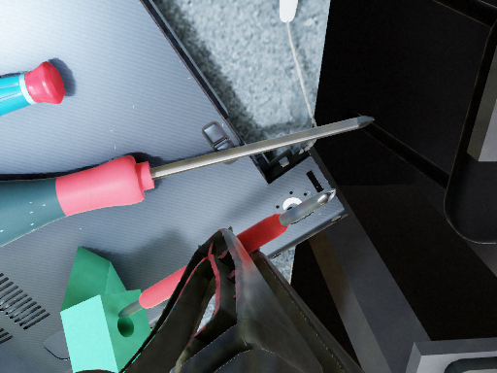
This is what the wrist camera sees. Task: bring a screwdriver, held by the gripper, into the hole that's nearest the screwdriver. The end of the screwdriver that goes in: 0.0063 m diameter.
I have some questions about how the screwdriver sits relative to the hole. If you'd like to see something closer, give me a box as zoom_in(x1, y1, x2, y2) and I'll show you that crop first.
zoom_in(70, 250, 180, 360)
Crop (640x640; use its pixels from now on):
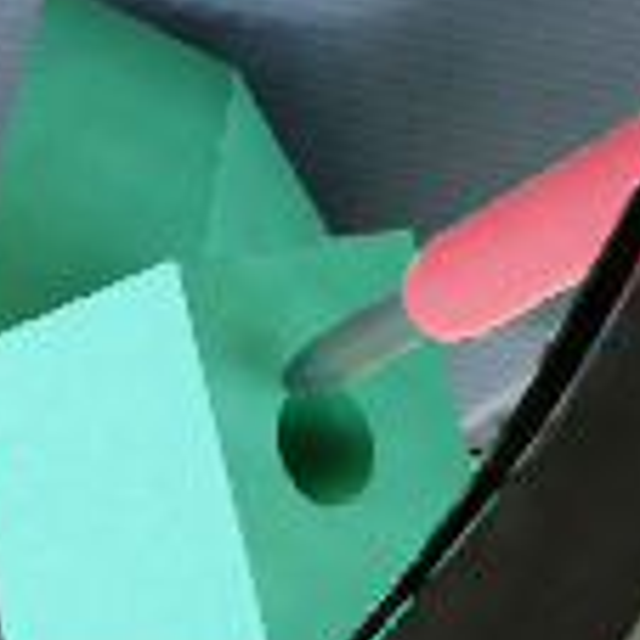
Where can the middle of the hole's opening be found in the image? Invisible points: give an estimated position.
(326, 443)
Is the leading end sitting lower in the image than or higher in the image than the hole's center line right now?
higher
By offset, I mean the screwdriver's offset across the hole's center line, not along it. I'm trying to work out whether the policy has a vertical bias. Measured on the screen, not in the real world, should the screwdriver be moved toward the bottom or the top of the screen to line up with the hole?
Bottom
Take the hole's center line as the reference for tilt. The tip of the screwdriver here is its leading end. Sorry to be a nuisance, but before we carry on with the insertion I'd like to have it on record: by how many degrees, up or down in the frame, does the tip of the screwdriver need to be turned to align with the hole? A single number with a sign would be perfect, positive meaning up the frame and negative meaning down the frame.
+5°
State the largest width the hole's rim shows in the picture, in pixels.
130
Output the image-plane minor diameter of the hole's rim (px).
95
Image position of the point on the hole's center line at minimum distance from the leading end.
(338, 439)
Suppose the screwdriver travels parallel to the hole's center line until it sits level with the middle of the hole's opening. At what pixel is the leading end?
(280, 385)
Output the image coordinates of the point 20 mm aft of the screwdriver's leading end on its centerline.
(473, 276)
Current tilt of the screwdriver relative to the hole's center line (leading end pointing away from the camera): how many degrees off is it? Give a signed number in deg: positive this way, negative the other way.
9
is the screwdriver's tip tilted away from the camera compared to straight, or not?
yes
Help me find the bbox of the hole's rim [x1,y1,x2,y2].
[276, 380, 374, 508]
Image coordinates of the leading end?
(292, 381)
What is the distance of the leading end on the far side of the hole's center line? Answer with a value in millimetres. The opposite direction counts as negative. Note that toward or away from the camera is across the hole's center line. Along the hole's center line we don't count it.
-2
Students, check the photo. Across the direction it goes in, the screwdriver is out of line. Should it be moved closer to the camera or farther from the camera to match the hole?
Farther
